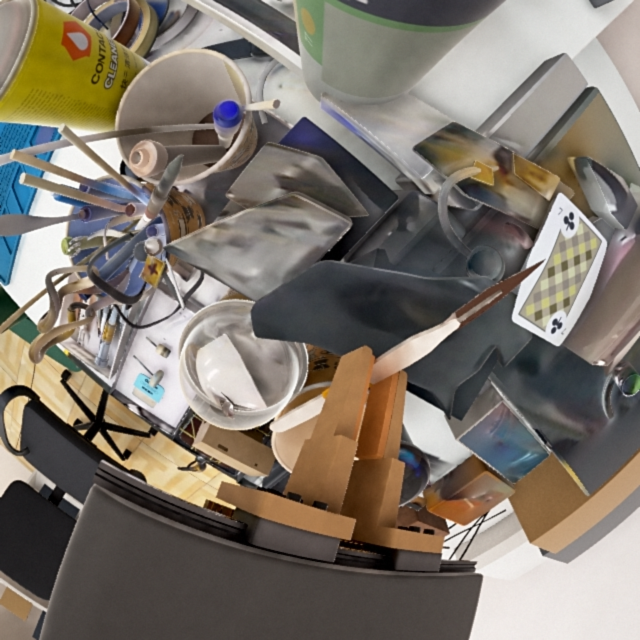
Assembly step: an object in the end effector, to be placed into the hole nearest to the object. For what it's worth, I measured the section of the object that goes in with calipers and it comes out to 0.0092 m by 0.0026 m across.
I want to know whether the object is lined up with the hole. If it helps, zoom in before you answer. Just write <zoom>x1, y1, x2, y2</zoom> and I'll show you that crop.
<zoom>180, 360, 310, 490</zoom>
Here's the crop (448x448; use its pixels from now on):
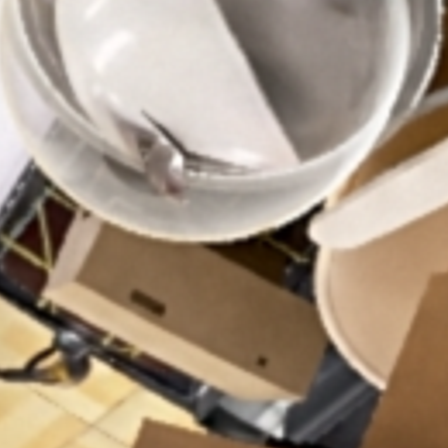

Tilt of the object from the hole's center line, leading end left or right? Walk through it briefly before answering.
Leading end at (320, 238)
30 mm back along its center line: (423, 182)
If it were straight, that would be at (404, 209)
The difference has a component of 20.0 px right
At about 6.48 px/mm, that's 20.0 / 6.48 = 3.1 mm
Its back end leans asin(3.1 / 30) = 6° that way, so its leading end points left
Final answer: Left

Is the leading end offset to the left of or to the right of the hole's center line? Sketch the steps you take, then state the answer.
Leading end at (320, 238), hole at (148, 303)
Gap along the axis ≈ 120.4 mm
Pushed straight in, it lands at (142, 296)
Its miss has a component of 5.6 px left
Scale that way ≈ 3.77 px/mm
Offset = 5.6 / 3.77 = 1.5 mm
Final answer: Left

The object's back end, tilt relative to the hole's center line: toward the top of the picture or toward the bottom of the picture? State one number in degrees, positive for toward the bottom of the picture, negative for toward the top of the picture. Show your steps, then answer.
Leading end at (320, 238)
30 mm back along its center line: (423, 182)
If it were straight, that would be at (404, 209)
The difference has a component of 30.0 px toward the top of the picture
At about 6.96 px/mm, that's 30.0 / 6.96 = 4.3 mm
Its back end leans asin(4.3 / 30) = 8° that way, so its leading end points toward the bottom of the picture
Final answer: -8

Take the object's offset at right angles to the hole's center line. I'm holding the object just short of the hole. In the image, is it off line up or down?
up

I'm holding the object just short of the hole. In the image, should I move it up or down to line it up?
down

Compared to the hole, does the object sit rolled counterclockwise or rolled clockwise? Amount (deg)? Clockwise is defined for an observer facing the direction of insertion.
Counterclockwise, 3°
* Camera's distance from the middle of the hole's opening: 29.6 cm
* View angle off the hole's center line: 15°
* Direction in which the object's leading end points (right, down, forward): [-0.59, 0.51, 0.62]
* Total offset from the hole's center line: 2.1 mm
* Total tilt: 10°
